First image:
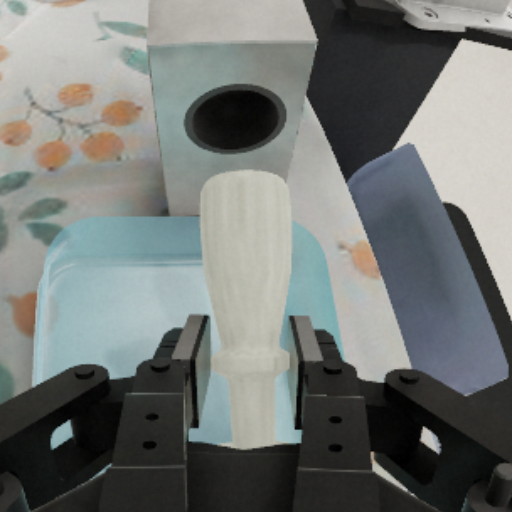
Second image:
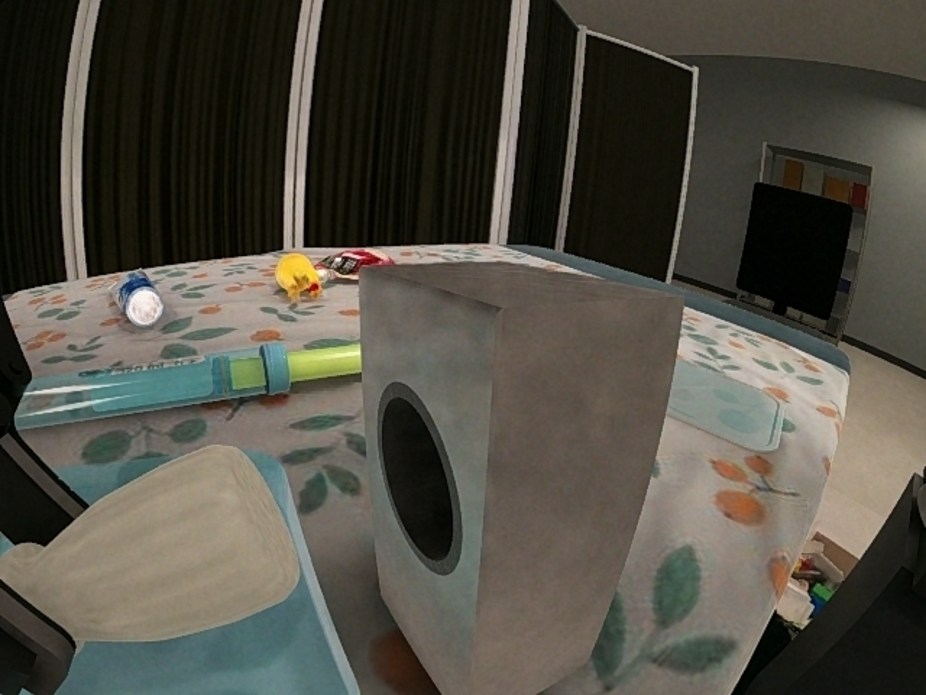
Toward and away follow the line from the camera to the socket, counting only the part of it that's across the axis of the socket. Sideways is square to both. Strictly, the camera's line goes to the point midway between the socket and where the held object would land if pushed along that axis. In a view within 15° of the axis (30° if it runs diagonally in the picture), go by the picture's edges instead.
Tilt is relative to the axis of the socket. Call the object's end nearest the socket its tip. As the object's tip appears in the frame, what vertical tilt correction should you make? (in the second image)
Tip tilted down

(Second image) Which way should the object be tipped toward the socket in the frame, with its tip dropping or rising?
dropping

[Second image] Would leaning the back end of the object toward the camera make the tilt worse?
No

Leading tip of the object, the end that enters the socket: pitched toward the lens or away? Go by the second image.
Toward the lens

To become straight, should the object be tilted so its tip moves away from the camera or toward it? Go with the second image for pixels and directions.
It should be tilted so its tip moves away from the camera.
